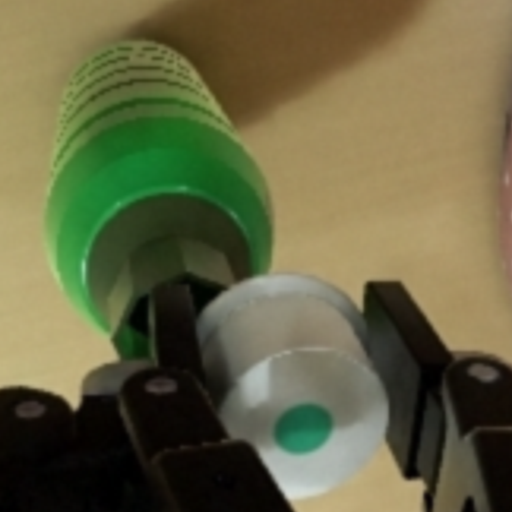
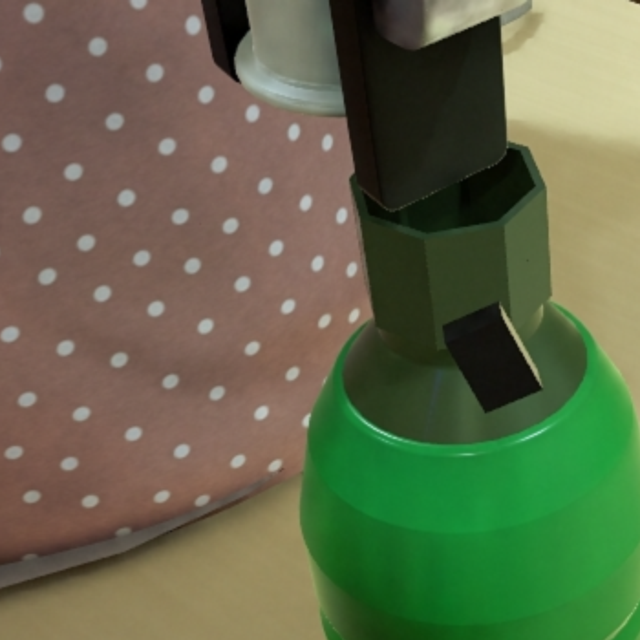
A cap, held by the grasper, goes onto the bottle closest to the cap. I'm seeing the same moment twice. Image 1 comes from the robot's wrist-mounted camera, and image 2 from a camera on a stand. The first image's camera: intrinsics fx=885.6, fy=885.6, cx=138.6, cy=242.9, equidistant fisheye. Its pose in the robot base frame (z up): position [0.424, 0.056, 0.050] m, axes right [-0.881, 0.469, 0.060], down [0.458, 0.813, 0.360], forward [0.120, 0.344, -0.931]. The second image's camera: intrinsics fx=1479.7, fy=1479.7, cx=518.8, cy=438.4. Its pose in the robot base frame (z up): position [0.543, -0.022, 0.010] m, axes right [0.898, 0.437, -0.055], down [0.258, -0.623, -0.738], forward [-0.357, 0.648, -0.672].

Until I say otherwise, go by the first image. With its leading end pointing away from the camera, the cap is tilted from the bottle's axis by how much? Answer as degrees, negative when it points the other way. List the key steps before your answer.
Leading end at (276, 359)
20 mm back along its center line: (299, 418)
If it were straight, that would be at (299, 416)
The difference has a component of 1.7 px away from the camera
At about 4.88 px/mm, that's 1.7 / 4.88 = 0.3 mm
Its rear end leans asin(0.3 / 20) = 1° that way, so its leading end points toward the camera
=> -1
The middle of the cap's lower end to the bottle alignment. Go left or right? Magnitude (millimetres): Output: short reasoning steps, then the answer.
Leading end at (276, 359), bottle at (184, 340)
Gap along the axis ≈ 14.7 mm
Pushed straight on, it lands at (261, 324)
Its miss has a component of 78.9 px right
Scale that way ≈ 4.99 px/mm
Offset = 78.9 / 4.99 = 15.8 mm
=> left, 15.8 mm
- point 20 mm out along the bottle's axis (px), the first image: (195, 391)
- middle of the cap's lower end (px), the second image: (361, 57)
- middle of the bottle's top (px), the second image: (447, 181)
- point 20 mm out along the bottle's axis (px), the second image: (435, 56)
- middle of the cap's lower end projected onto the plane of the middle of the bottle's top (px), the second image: (373, 146)
